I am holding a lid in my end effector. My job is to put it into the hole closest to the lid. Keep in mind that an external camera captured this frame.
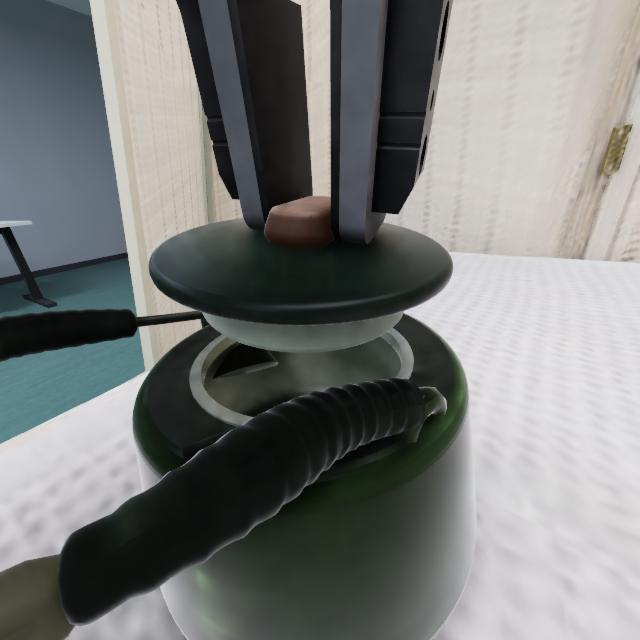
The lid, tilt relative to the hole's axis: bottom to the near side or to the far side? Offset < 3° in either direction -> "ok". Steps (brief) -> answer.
If it were straight, the lid would be seen about 70° from end-on
It's seen about 64° from end-on
Its top leans 70 - 64 = 6° to the near side, so its bottom points to the far side
So: far side

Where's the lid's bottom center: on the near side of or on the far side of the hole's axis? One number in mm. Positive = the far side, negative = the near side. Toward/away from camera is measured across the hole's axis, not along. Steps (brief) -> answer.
Bottom at (305, 296), hole at (302, 349)
Gap along the axis ≈ 17.0 mm
Pushed straight in, it lands at (310, 356)
Its miss has a component of 8.0 px to the near side
Scale that way ≈ 1.88 px/mm
Offset = 8.0 / 1.88 = 4.3 mm
So: -4.3

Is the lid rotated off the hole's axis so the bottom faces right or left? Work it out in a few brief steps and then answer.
Bottom at (305, 296)
20 mm back along its center line: (304, 209)
If it were straight, that would be at (297, 208)
The difference has a component of 6.6 px right
At about 4.73 px/mm, that's 6.6 / 4.73 = 1.4 mm
Its top leans asin(1.4 / 20) = 4° that way, so its bottom points left
So: left

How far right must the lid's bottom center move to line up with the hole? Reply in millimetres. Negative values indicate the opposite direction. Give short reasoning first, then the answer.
Bottom at (305, 296), hole at (302, 349)
Gap along the axis ≈ 17.0 mm
Pushed straight in, it lands at (310, 356)
Its miss has a component of 7.4 px right
Scale that way ≈ 3.67 px/mm
Offset = 7.4 / 3.67 = 2.0 mm
So: -2.0

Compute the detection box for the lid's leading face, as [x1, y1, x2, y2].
[201, 263, 404, 355]

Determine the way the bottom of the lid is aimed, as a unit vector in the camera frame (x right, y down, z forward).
[-0.02, 0.86, 0.51]
